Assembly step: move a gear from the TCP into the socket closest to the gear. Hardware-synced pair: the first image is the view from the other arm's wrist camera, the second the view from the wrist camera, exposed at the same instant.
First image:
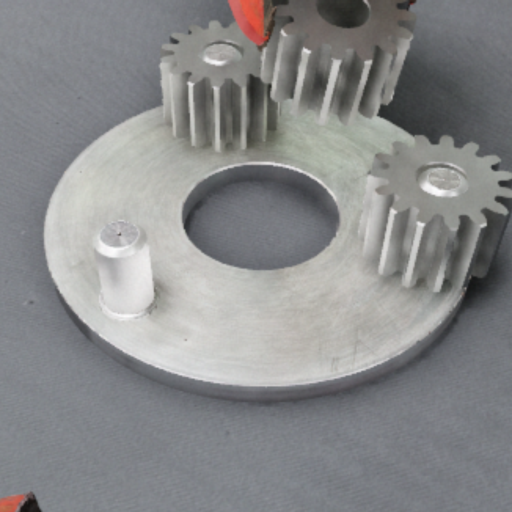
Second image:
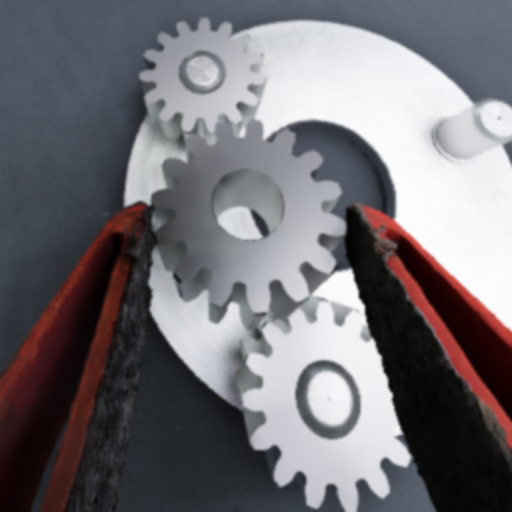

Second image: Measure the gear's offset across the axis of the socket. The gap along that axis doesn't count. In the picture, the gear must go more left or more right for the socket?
More right

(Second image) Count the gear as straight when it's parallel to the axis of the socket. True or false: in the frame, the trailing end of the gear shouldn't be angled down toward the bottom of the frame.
False

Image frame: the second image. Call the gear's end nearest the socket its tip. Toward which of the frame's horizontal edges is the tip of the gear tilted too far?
Toward the bottom edge

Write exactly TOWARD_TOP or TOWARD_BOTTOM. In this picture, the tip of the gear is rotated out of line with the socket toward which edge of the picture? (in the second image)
TOWARD_BOTTOM

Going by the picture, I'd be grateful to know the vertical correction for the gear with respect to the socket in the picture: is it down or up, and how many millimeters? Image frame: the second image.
Up, 16.3 mm

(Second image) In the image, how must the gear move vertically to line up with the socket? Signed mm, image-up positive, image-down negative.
+16.3 mm
